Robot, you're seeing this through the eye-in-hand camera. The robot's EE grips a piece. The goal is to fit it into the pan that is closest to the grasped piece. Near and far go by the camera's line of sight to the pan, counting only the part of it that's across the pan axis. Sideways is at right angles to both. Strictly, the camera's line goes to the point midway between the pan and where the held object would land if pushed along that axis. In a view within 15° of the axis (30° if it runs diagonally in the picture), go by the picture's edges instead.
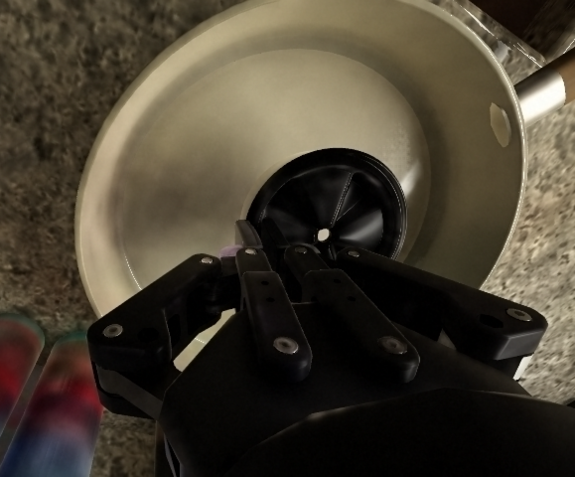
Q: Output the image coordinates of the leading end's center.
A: (308, 224)
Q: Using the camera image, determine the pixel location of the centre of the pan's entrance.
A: (299, 255)
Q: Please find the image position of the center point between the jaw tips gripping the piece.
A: (252, 235)
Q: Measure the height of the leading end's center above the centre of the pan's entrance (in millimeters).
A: 3.5
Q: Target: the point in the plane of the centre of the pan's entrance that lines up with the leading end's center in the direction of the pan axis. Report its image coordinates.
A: (306, 221)
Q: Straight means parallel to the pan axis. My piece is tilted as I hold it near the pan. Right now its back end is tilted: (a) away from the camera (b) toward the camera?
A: b
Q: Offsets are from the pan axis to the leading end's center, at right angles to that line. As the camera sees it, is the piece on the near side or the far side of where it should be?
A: the near side
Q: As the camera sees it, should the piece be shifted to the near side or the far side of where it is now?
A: the far side
